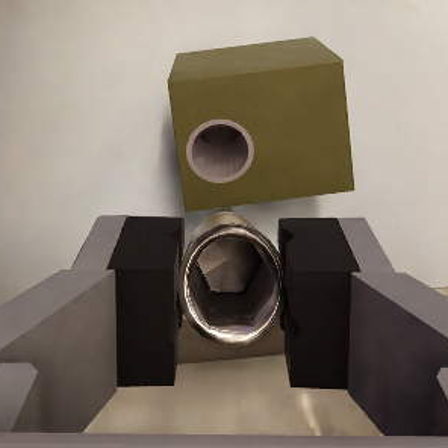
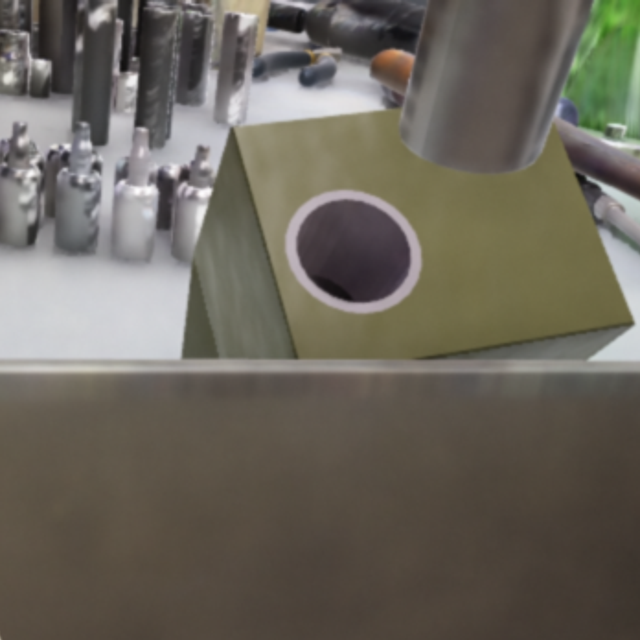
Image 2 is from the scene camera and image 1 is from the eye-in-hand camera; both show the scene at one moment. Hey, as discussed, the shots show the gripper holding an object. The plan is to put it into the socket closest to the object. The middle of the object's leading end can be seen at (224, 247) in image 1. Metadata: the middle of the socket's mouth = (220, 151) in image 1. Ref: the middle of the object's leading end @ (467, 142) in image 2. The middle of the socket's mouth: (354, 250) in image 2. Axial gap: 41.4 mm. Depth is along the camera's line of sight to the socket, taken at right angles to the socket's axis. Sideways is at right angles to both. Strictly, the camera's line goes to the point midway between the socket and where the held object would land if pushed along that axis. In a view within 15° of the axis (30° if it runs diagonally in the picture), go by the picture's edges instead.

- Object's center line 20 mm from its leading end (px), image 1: (226, 258)
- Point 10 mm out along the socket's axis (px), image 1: (220, 164)
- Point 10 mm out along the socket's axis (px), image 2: (373, 218)
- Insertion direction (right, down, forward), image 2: [-0.13, 0.34, 0.93]
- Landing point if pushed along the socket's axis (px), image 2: (364, 293)
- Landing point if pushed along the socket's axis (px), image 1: (221, 173)
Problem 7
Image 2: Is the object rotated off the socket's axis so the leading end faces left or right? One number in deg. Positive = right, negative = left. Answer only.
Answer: 17.0
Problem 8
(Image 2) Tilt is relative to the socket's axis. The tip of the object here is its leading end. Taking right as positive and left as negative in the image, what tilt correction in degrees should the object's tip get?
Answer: -17.0°
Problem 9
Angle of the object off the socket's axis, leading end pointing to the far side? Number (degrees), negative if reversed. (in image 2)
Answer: -22.2
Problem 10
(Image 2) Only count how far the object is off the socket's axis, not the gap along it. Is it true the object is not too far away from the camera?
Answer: Yes
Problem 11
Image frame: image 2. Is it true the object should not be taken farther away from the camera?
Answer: No
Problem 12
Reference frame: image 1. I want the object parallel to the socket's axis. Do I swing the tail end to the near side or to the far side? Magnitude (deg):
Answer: 27.7° to the far side
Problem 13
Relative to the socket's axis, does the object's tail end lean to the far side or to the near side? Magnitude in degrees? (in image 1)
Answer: 27.7° to the near side
